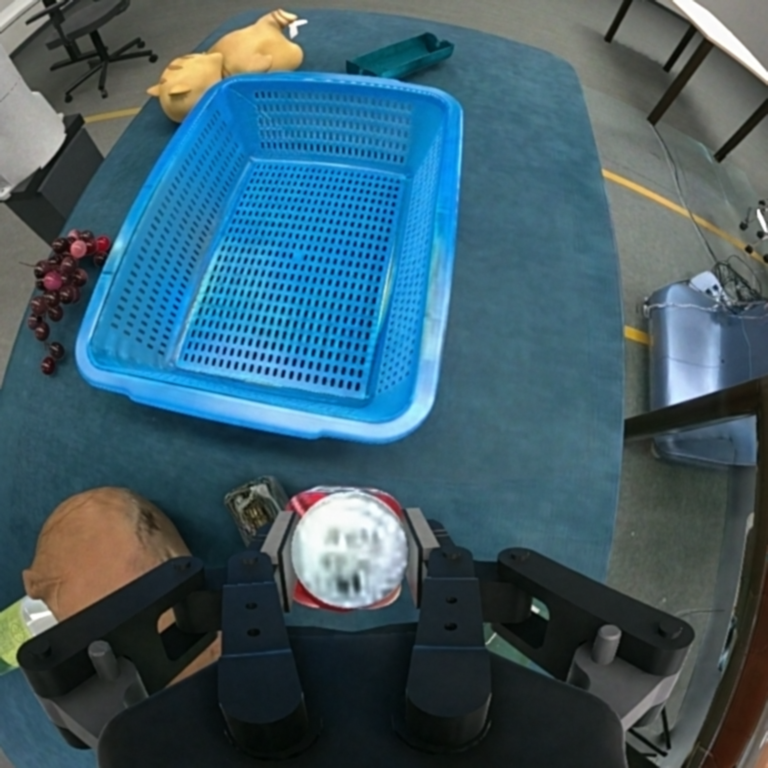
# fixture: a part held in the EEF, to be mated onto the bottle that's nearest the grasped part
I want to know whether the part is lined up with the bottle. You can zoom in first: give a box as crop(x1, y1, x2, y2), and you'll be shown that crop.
crop(260, 420, 510, 670)
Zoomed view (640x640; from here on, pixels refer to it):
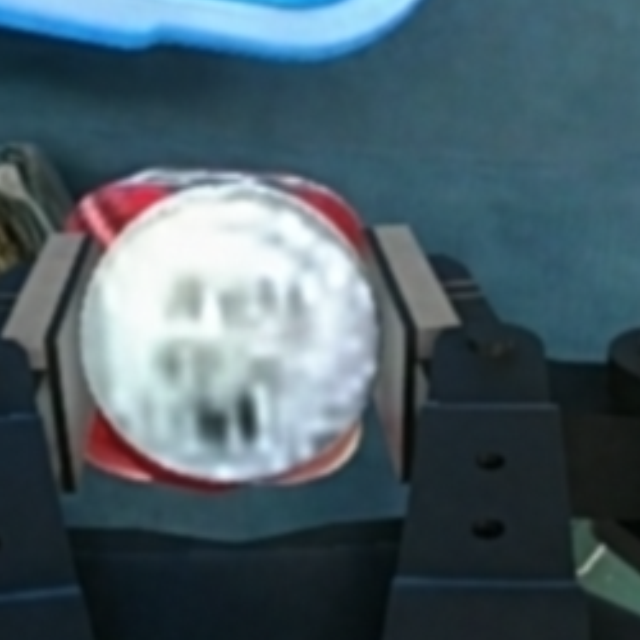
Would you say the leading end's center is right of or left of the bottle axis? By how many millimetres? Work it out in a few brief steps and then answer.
Leading end at (232, 319), bottle at (205, 387)
Gap along the axis ≈ 5.6 mm
Pushed straight on, it lands at (233, 313)
Its miss has a component of 28.0 px right
Scale that way ≈ 6.74 px/mm
Offset = 28.0 / 6.74 = 4.2 mm
So: right, 4.2 mm
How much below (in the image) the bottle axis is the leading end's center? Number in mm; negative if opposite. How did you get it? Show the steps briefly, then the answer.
Leading end at (232, 319), bottle at (205, 387)
Gap along the axis ≈ 5.6 mm
Pushed straight on, it lands at (233, 313)
Its miss has a component of 74.9 px up in the image
Scale that way ≈ 6.41 px/mm
Offset = 74.9 / 6.41 = 11.7 mm
So: -11.7
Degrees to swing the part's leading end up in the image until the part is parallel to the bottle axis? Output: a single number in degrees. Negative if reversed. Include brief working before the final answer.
Leading end at (232, 319)
10 mm back along its center line: (232, 333)
If it were straight, that would be at (231, 332)
The difference has a component of 1.5 px down in the image
At about 7.2 px/mm, that's 1.5 / 7.2 = 0.2 mm
Its rear end leans asin(0.2 / 10) = 1° that way, so its leading end points up in the image
So: -1
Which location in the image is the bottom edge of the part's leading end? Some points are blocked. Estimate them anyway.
(233, 449)
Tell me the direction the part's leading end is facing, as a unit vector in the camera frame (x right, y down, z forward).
[-0.07, 0.22, 0.97]
